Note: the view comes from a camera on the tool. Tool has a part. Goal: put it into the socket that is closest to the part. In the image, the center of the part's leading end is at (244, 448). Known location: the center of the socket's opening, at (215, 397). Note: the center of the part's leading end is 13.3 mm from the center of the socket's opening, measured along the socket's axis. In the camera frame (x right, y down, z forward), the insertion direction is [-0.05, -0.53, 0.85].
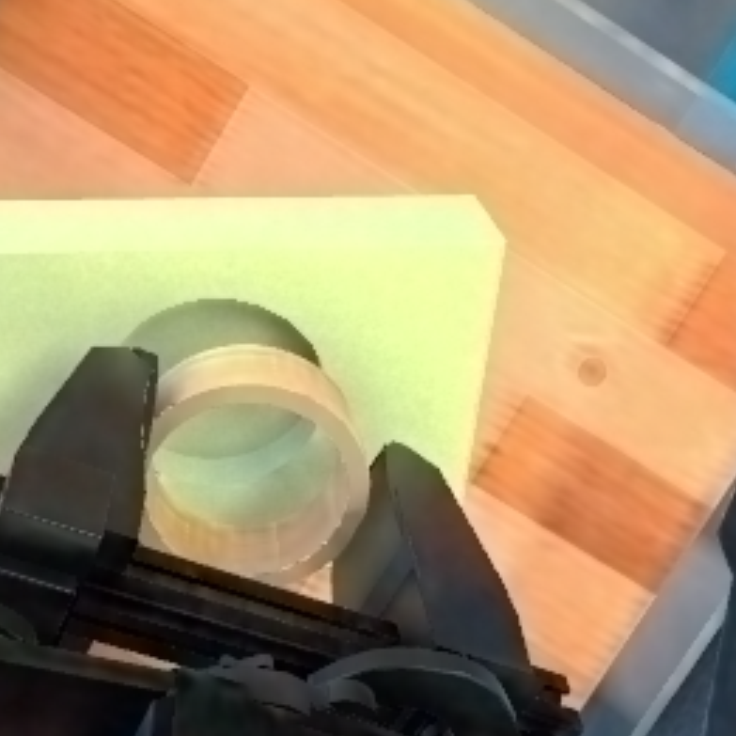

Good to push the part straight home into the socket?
No. Swing the part's rear end 6 deg away from the camera, pivoting on its leading end. Move the part 4.7 mm left and 2.6 mm towards the camera. Then slide it straight in.
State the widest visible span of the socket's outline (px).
221
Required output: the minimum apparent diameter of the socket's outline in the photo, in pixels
185
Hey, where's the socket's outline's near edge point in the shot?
(208, 299)
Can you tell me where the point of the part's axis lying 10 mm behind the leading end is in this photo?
(246, 477)
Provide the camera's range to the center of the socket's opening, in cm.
17.9 cm
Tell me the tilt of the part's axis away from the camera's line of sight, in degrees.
30
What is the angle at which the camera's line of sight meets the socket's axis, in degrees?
33
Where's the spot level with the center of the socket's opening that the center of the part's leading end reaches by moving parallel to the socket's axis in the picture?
(241, 407)
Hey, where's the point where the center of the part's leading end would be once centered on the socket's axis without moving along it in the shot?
(217, 438)
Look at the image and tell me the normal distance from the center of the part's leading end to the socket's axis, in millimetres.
5.4
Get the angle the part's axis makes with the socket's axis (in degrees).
6
